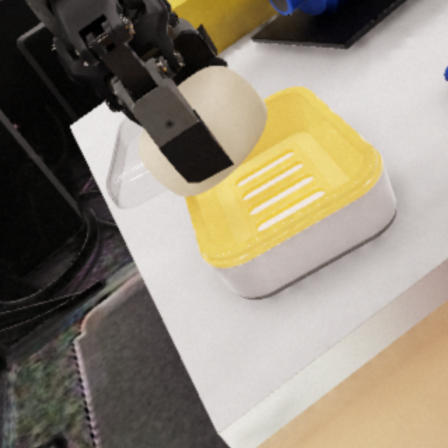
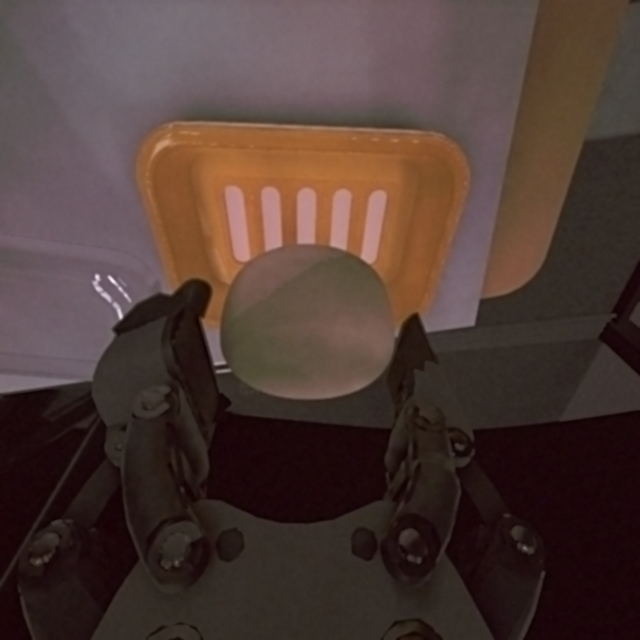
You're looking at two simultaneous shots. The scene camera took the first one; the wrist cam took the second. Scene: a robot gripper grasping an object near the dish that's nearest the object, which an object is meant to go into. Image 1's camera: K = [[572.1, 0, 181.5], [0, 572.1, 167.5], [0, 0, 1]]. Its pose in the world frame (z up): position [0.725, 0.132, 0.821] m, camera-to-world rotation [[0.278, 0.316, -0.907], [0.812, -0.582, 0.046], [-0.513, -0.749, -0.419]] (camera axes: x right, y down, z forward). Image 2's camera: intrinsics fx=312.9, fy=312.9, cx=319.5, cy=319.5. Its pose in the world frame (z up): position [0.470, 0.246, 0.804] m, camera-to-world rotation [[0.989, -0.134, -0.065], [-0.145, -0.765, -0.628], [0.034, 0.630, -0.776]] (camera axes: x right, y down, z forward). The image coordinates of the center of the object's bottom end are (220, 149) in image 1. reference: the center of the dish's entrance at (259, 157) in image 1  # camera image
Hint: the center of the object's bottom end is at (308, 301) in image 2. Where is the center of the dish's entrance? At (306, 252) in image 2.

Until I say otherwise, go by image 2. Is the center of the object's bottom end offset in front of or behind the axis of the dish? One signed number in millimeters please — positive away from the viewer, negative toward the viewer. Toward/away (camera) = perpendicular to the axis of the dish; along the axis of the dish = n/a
14.8
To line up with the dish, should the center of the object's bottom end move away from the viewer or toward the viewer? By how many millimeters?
toward, 14.8 mm
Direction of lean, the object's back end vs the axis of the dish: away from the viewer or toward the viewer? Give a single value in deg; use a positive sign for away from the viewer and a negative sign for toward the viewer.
12.7
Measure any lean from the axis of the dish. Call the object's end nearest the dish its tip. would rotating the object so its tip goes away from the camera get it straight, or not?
yes
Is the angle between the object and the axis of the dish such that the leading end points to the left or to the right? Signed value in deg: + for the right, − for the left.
1.3
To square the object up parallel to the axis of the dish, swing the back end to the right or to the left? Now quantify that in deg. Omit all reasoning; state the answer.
right, 1.3°
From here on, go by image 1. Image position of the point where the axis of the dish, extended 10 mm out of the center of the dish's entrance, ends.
(250, 143)
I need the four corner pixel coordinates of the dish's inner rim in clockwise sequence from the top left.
(180, 153), (292, 84), (376, 164), (212, 258)
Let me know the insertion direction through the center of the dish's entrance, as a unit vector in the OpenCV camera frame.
[0.51, 0.75, 0.42]
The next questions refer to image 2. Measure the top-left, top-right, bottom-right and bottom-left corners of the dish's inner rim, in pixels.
(138, 143), (468, 155), (417, 324), (189, 322)
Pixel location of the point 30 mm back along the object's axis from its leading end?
(307, 361)
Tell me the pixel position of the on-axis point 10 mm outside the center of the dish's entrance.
(306, 263)
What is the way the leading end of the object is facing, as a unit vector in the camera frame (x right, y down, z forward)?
[-0.01, -0.79, 0.62]
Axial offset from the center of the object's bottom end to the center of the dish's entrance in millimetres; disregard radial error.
16.3 mm
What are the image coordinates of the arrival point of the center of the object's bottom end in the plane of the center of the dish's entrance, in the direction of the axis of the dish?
(308, 281)
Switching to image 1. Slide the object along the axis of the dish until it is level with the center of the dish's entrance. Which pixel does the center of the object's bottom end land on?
(235, 172)
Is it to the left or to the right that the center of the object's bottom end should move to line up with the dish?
right
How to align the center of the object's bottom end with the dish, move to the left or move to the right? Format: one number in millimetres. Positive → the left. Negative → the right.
-14.8
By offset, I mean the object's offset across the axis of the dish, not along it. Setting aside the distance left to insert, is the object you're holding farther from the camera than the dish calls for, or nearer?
Nearer
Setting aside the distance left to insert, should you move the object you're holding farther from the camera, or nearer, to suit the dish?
Farther
